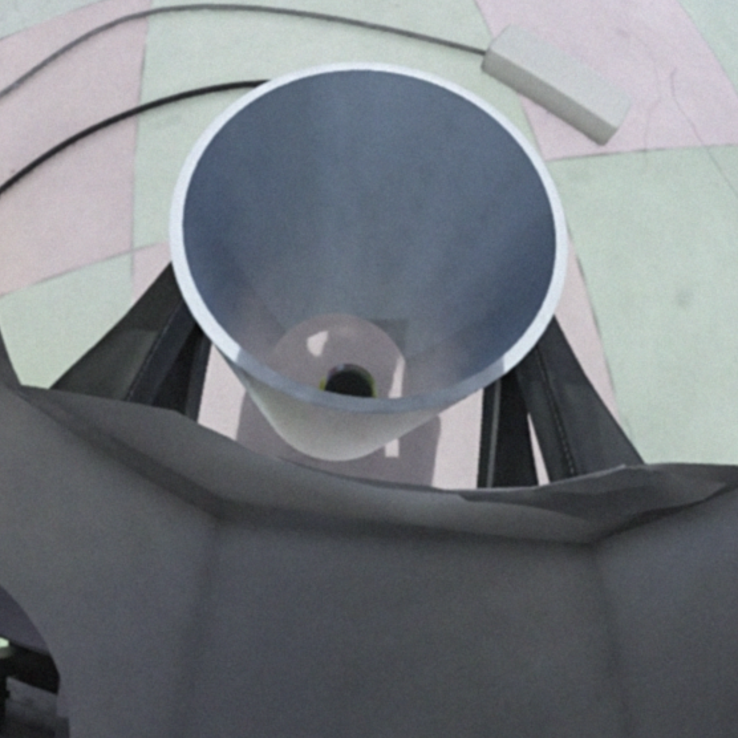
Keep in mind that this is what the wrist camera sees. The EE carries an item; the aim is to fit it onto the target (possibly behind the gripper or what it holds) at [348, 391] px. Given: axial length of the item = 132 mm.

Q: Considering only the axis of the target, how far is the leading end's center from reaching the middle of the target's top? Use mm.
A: Can't tell exactly when looking along the axis: roughly 0 to 8 mm. A look from the side would help.
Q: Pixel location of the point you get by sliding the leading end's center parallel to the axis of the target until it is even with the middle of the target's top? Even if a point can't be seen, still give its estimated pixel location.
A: (336, 383)
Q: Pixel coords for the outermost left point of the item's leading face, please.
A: (259, 380)
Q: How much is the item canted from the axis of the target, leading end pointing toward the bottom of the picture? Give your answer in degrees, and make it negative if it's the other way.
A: 0
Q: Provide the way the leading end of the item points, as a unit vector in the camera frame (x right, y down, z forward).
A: [-0.11, 0.24, 0.96]
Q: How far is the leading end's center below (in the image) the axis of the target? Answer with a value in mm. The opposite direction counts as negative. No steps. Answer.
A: -3.1
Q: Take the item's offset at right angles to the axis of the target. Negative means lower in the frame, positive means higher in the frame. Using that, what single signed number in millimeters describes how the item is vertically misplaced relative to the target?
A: +3.1 mm
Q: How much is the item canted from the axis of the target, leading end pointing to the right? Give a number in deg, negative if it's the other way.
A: -1
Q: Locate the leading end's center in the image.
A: (337, 382)
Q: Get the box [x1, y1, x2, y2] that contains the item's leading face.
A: [259, 309, 413, 460]
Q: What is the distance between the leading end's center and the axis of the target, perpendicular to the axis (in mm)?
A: 5.5
